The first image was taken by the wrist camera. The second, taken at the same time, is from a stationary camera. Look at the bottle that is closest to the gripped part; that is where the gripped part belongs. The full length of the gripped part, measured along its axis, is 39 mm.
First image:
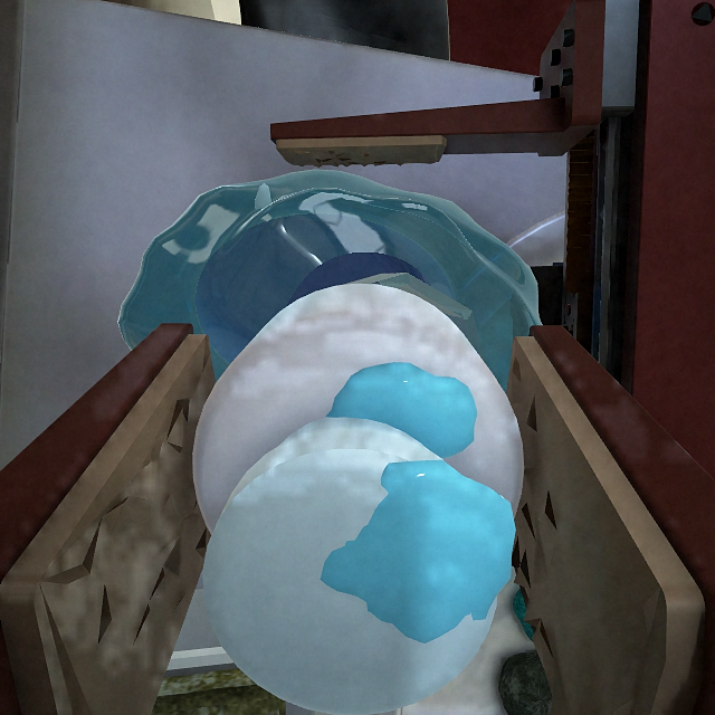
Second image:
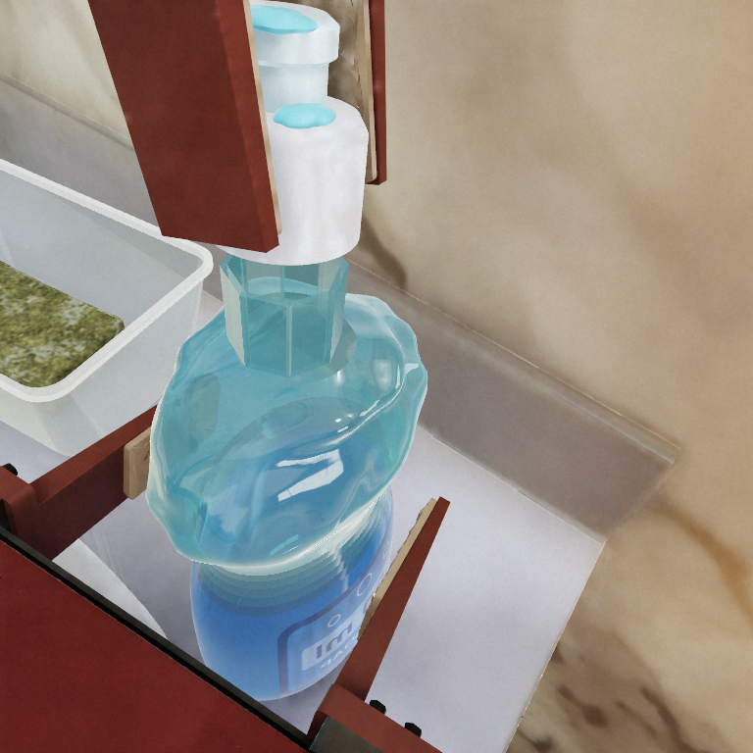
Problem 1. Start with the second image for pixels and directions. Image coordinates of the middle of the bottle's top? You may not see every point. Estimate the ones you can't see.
(285,264)

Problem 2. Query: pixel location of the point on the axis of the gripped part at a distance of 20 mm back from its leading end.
(285,125)

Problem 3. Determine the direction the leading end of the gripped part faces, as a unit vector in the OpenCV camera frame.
[-0.11, 0.77, 0.62]

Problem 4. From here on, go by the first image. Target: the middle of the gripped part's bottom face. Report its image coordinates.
(360,409)

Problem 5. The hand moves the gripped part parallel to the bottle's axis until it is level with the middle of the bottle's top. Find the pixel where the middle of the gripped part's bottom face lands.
(356,403)

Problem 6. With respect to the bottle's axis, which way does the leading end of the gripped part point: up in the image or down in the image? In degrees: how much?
5.0 degrees up

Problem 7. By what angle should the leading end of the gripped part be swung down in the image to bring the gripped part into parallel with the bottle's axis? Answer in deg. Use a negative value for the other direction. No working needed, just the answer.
5.0

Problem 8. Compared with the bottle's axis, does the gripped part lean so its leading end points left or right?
right

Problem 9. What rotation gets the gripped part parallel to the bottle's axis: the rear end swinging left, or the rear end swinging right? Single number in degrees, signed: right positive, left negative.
8.6

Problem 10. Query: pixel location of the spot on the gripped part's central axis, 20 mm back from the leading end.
(357,472)

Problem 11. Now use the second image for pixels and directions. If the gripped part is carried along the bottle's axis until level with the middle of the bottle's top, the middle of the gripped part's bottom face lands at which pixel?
(283,244)

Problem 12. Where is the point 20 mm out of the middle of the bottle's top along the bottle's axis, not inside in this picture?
(285,173)

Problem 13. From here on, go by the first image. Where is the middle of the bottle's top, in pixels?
(394,372)

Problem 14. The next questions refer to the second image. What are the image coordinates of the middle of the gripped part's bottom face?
(283,228)

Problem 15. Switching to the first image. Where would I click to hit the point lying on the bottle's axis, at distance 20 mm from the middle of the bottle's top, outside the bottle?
(433,402)

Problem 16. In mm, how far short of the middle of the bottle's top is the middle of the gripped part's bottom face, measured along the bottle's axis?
4.2 mm

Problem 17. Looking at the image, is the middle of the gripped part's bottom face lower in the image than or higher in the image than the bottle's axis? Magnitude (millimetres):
3.9 mm lower

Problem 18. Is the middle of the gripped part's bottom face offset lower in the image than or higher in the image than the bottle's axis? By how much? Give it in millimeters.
3.9 mm lower

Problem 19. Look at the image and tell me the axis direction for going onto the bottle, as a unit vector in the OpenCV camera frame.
[-0.13, -0.13, 0.98]

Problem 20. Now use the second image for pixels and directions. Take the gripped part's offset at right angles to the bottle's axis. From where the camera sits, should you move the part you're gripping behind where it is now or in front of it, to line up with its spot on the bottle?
In front
